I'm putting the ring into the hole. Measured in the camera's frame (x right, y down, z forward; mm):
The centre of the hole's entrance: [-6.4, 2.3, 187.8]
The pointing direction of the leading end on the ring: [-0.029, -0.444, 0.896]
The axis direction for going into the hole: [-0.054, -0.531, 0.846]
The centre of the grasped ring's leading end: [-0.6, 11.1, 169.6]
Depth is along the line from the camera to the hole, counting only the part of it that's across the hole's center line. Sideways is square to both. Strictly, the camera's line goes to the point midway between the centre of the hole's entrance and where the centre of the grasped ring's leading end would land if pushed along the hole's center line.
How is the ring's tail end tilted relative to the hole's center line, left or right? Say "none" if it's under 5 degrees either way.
none
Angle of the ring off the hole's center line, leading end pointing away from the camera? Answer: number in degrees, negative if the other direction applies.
5.8
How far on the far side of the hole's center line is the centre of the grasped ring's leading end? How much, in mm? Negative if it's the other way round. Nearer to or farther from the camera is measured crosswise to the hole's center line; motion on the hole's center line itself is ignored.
-2.0
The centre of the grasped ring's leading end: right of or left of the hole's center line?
Right
